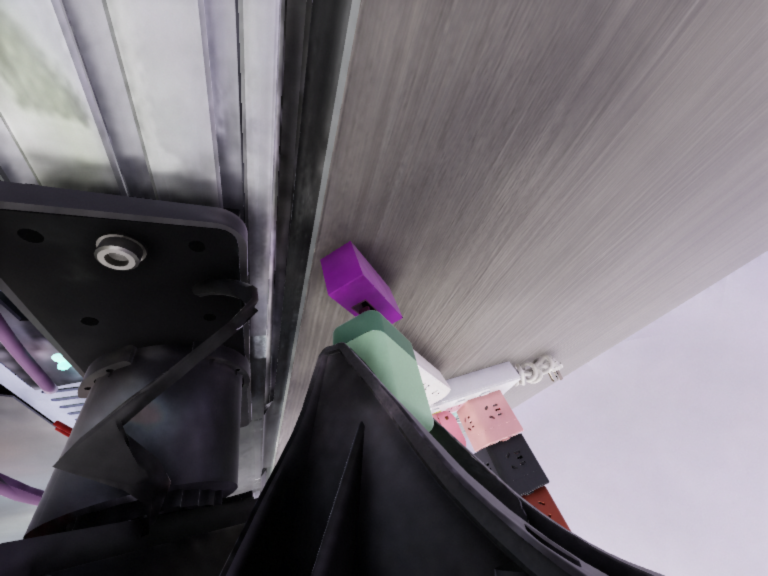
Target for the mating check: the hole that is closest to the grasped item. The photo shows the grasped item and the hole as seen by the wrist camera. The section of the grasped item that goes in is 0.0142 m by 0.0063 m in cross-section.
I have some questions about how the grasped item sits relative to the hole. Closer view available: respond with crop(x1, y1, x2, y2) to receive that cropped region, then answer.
crop(290, 250, 430, 390)
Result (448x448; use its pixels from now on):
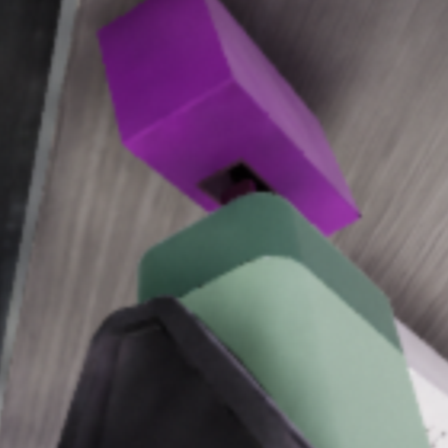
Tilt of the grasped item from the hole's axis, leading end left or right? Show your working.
Leading end at (257, 205)
30 mm back along its center line: (281, 354)
If it were straight, that would be at (310, 359)
The difference has a component of 26.2 px left
At about 6.67 px/mm, that's 26.2 / 6.67 = 3.9 mm
Its tail end leans asin(3.9 / 30) = 7° that way, so its leading end points right
Answer: Right
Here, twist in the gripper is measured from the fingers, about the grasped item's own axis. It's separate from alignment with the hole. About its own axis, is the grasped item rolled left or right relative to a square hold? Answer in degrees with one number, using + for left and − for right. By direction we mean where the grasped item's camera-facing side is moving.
1
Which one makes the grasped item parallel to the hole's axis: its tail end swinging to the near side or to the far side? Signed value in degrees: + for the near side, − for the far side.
-8
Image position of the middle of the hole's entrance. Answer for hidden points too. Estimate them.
(244, 194)
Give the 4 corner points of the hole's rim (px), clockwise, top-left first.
(201, 185), (241, 162), (283, 201), (245, 223)
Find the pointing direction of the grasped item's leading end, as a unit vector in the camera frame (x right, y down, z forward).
[-0.16, -0.66, 0.74]
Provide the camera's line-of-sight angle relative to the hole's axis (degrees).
54
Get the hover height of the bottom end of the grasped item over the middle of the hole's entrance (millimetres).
3.3
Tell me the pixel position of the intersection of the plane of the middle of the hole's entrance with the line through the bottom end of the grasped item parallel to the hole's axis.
(252, 191)
